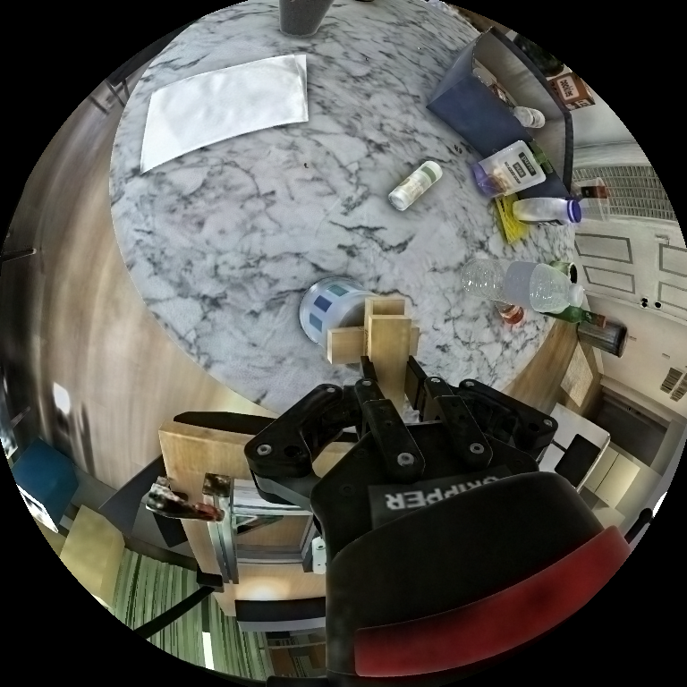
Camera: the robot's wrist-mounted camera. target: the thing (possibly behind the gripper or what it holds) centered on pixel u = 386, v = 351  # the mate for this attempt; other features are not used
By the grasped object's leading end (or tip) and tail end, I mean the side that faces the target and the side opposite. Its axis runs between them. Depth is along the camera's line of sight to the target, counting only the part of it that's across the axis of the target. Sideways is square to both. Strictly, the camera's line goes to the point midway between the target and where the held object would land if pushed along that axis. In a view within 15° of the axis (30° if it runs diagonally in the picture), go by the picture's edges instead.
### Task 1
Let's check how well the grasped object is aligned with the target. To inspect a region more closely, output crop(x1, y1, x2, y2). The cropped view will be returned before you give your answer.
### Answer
crop(200, 240, 430, 470)
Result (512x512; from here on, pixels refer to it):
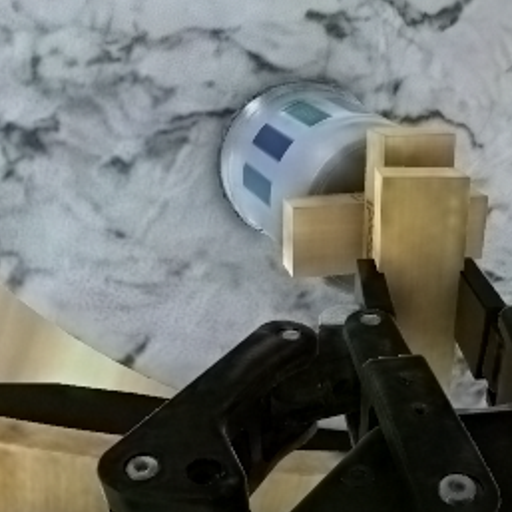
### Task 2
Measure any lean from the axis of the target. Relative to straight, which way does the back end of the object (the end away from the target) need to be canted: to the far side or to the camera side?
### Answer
Far side
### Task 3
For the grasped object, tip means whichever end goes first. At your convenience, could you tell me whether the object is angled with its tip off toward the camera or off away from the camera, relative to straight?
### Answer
Away
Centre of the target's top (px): (415, 248)
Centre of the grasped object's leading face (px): (410, 283)
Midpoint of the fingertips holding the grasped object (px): (411, 287)
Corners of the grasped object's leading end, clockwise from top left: (374, 166), (457, 167), (438, 381), (366, 384)
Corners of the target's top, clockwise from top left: (383, 133), (457, 132), (439, 343), (372, 355)
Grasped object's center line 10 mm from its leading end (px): (416, 296)
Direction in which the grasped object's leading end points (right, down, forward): [-0.03, -0.29, 0.96]
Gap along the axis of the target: 0.69 cm
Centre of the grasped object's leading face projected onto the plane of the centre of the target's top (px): (401, 275)
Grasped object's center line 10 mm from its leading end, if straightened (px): (424, 296)
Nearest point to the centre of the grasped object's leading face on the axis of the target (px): (424, 255)
